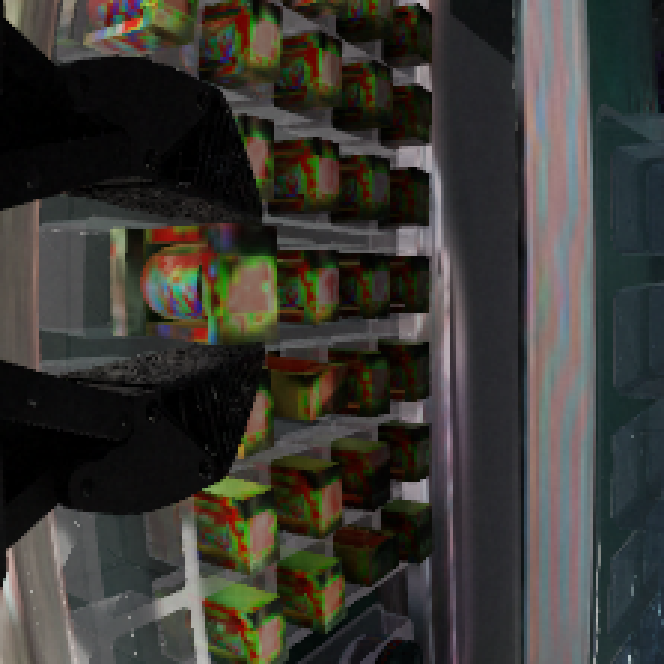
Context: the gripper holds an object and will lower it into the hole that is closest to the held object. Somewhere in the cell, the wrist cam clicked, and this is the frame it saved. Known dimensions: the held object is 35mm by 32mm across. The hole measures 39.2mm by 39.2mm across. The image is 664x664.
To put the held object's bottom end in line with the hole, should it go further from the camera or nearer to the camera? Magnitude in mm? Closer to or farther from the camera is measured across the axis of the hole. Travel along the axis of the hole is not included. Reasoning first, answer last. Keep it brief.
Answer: Leading end at [150, 281], hole at [130, 280]
Gap along the axis ≈ 15.7 mm
Pushed straight in, it lands at [120, 280]
Its miss has a component of 10.4 px nearer to the camera
Scale that way ≈ 2.17 px/mm
Offset = 10.4 / 2.17 = 4.8 mm
Answer: 4.8 mm further
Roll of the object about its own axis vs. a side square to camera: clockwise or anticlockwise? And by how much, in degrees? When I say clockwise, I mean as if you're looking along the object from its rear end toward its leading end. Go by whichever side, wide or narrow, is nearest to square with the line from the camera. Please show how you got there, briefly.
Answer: Across its leading end, its midline runs from [150, 241] to [151, 321]
Square to the camera, that would run from [151, 241] to [150, 321]
So it's rolled about 2° anticlockwise
Answer: 2° anticlockwise
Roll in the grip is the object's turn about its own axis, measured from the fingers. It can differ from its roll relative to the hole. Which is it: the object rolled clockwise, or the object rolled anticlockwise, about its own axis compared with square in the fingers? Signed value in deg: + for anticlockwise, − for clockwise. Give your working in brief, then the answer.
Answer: Across its leading end, its midline runs from [150, 241] to [151, 321]
Square in the fingers, that would run from [150, 241] to [151, 321]
So it's rolled about 0°
Answer: 0
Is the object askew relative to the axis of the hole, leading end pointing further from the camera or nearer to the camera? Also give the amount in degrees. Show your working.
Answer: Leading end at [150, 281]
50 mm back along its center line: [245, 283]
If it were straight, that would be at [269, 285]
The difference has a component of 21.1 px nearer to the camera
At about 2.24 px/mm, that's 21.1 / 2.24 = 9.4 mm
Its rear end leans asin(9.4 / 50) = 11° that way, so its leading end points further from the camera
Answer: 11° further
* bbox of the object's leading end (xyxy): [109, 239, 189, 323]
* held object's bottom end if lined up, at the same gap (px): [161, 281]
